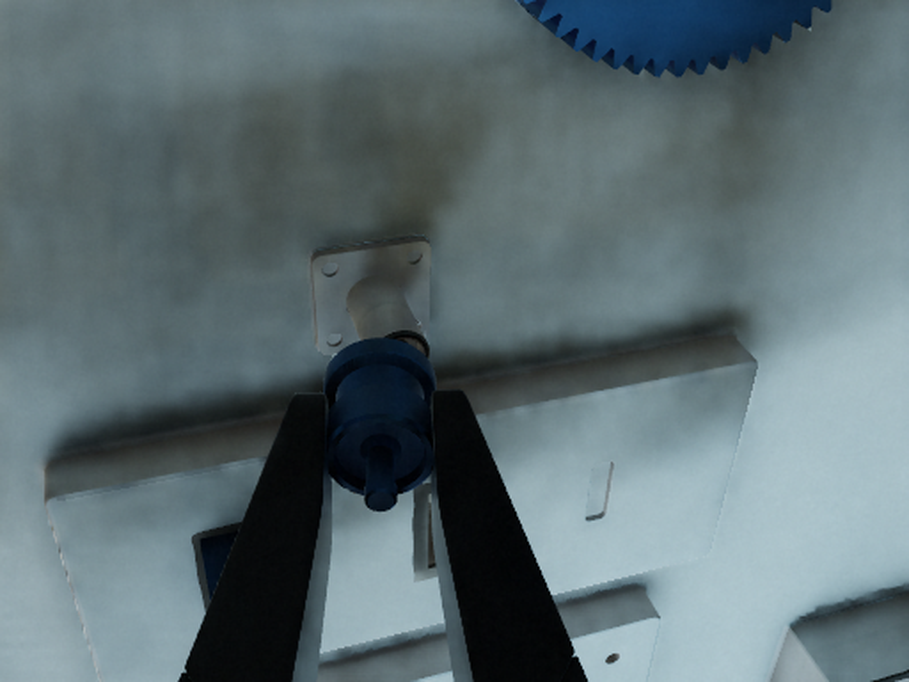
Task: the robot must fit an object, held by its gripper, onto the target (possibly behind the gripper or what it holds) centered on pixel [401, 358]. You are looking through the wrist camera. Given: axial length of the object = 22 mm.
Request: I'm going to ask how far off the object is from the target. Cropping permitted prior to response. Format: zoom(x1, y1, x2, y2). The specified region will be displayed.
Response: zoom(260, 280, 570, 590)
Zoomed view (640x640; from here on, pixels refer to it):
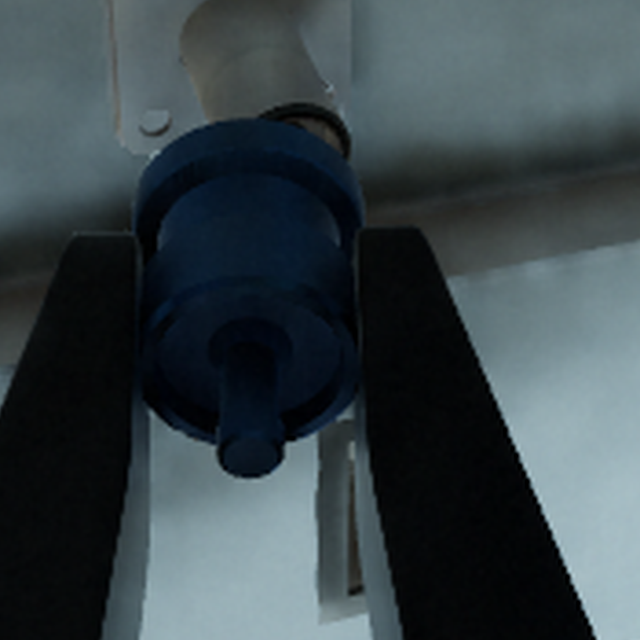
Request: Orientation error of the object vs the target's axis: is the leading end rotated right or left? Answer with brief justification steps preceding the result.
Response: Leading end at [248, 207]
20 mm back along its center line: [250, 428]
If it were straight, that would be at [337, 419]
The difference has a component of 82.7 px left
At about 17.84 px/mm, that's 82.7 / 17.84 = 4.6 mm
Its tail end leans asin(4.6 / 20) = 13° that way, so its leading end points right
=> right
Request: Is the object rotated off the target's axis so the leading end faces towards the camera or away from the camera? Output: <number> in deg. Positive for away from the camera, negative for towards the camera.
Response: 5
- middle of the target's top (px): [292, 160]
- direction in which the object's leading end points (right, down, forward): [-0.07, -0.58, 0.81]
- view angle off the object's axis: 38°
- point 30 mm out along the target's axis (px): [438, 480]
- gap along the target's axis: 3.7 mm
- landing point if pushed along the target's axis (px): [234, 173]
